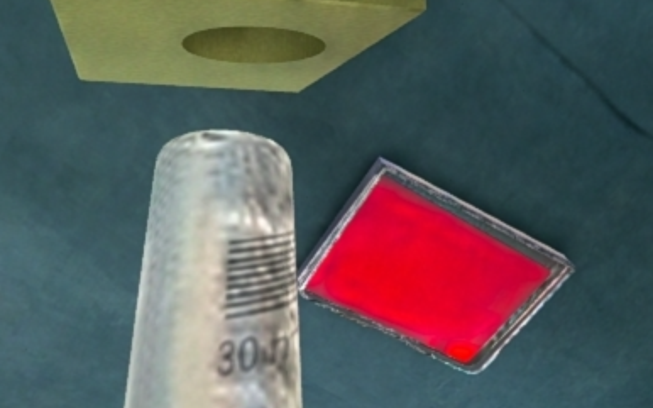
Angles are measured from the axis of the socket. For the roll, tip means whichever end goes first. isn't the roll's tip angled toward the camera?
no

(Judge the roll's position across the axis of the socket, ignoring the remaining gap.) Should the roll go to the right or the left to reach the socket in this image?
The right

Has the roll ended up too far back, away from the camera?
Yes

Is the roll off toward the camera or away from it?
away

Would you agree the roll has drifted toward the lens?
No
